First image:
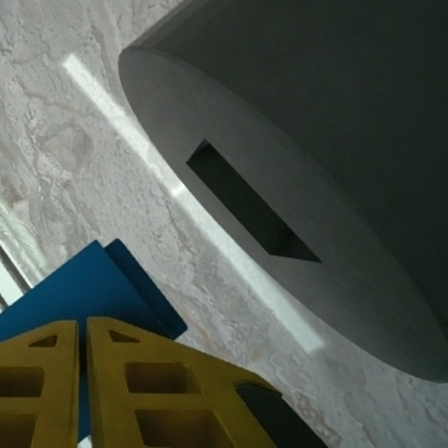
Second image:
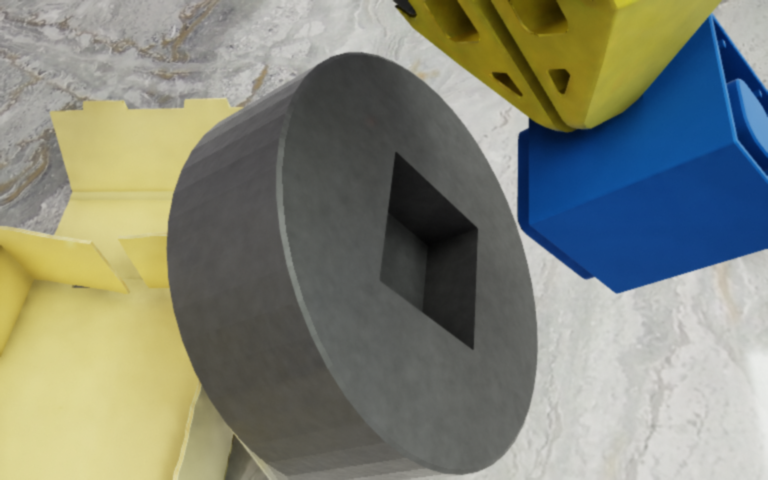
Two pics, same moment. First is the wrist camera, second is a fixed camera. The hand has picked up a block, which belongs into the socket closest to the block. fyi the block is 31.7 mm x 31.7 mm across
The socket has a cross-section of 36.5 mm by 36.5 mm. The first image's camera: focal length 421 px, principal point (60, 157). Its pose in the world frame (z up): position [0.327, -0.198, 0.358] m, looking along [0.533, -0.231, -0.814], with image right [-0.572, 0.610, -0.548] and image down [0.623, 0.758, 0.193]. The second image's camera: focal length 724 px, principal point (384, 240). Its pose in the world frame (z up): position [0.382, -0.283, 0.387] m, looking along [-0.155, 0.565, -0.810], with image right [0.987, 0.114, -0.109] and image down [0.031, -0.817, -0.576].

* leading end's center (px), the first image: (147, 279)
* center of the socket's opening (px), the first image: (240, 203)
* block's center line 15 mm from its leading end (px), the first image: (102, 315)
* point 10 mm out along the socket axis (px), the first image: (211, 227)
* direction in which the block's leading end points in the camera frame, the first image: [0.80, -0.60, 0.08]
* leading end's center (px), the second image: (553, 205)
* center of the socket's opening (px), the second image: (434, 251)
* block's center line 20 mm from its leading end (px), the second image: (640, 170)
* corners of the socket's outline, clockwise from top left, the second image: (395, 150), (478, 228), (473, 350), (379, 280)
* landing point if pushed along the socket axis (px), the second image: (431, 248)
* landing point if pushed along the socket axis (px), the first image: (242, 202)

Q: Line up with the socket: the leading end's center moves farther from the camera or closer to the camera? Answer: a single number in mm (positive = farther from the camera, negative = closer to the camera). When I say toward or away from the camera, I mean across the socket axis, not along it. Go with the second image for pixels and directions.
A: +1

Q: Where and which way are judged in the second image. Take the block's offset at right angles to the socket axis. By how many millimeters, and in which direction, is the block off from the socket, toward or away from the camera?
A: 1 mm toward the camera

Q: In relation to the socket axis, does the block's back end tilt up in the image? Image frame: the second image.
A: yes

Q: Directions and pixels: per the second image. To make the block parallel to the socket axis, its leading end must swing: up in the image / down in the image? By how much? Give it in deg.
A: 2.8 deg up

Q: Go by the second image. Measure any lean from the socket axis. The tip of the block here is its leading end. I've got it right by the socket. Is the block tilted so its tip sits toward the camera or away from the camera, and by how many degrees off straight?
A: Tip away from the camera, 5.4°
